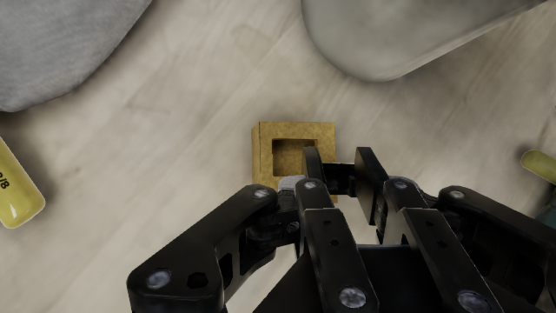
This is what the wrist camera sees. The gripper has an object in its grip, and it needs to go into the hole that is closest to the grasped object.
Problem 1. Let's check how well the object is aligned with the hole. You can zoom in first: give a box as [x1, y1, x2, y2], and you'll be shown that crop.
[240, 100, 420, 280]
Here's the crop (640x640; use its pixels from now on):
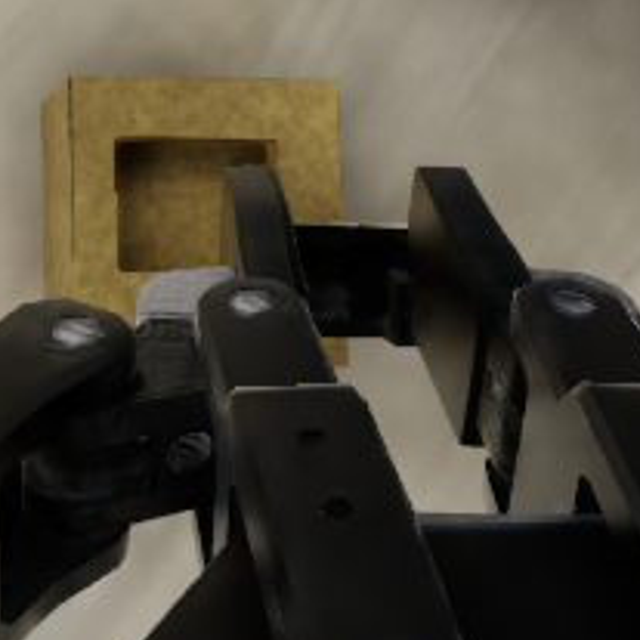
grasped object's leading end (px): (330, 278)
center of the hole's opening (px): (200, 203)
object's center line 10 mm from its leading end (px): (342, 292)
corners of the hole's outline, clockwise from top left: (114, 137), (279, 137), (284, 268), (117, 272)
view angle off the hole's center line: 16 deg
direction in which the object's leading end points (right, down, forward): [-0.02, -0.12, 0.99]
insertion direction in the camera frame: [-0.22, 0.07, 0.97]
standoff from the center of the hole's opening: 14 mm
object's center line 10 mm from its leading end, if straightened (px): (357, 278)
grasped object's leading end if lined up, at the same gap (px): (227, 197)
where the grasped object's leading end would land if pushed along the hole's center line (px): (296, 279)
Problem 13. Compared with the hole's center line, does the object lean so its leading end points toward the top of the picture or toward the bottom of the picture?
up
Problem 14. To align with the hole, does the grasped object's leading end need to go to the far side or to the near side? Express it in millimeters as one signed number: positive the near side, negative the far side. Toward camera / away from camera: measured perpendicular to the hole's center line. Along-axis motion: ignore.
14
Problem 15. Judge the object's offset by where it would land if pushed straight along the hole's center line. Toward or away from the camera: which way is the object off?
Away from the camera
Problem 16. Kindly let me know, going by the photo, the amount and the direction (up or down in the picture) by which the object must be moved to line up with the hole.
Up, 13 mm
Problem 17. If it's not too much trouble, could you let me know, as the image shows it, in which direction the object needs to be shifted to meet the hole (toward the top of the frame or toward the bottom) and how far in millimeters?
Toward the top of the frame, 13 mm
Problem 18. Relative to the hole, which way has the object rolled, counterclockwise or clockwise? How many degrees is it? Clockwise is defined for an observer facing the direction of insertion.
1 deg clockwise
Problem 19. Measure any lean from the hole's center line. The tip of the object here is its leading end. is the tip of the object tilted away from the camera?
yes
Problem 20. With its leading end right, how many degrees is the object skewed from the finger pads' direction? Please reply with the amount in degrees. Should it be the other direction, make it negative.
0
